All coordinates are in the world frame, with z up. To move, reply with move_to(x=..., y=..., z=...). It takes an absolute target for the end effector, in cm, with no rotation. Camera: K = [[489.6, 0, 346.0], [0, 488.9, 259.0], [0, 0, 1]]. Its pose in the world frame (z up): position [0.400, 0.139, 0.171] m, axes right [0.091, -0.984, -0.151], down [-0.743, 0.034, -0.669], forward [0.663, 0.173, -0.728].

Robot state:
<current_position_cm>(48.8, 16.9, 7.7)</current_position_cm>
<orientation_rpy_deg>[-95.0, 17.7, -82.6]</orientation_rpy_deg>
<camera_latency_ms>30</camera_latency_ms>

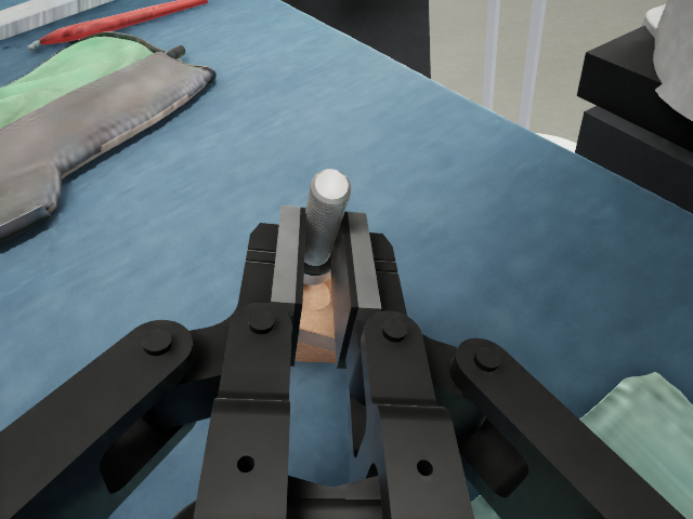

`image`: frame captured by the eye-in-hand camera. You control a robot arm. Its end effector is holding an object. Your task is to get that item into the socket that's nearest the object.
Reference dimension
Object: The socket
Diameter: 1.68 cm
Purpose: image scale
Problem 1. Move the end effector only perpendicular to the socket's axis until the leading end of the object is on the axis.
move_to(x=48.7, y=16.6, z=7.5)
